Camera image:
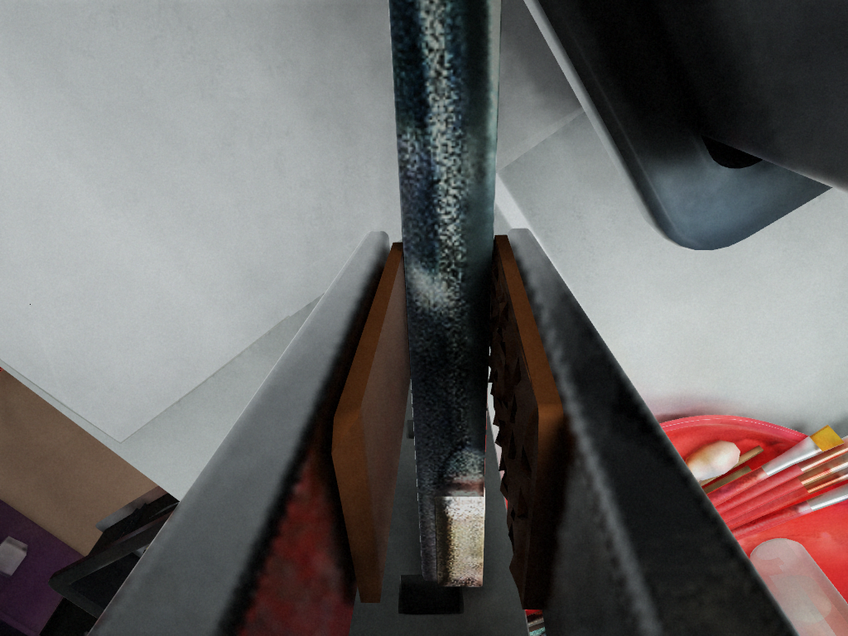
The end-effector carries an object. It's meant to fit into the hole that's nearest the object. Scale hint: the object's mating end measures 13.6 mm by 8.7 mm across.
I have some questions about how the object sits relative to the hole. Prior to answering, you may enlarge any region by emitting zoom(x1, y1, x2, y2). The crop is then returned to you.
zoom(310, 376, 570, 636)
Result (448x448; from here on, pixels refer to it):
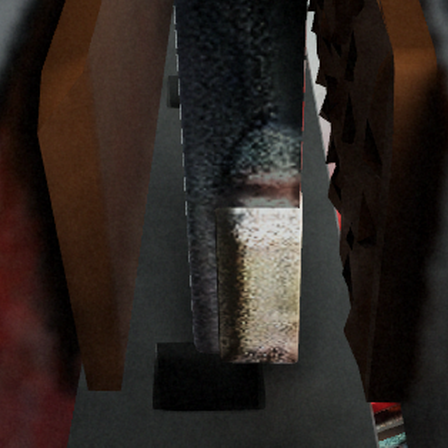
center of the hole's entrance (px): (208, 375)
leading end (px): (247, 337)
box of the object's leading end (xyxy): [198, 309, 297, 366]
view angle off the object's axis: 35.7°
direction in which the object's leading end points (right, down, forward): [0.03, 0.89, 0.46]
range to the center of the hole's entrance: 12.8 cm
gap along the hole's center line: 0.6 mm
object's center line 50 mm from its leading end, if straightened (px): (244, 37)
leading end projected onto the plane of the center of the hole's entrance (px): (247, 340)

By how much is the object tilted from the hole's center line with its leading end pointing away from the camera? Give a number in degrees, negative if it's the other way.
-0.4

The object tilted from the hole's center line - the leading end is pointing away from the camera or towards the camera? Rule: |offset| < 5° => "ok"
ok

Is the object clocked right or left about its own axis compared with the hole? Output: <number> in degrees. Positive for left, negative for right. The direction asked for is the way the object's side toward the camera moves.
2.1

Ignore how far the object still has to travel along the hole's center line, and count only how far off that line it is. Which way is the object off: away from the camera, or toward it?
away

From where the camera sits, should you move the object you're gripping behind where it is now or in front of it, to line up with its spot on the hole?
In front

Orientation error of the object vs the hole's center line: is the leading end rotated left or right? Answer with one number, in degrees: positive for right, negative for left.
0.0
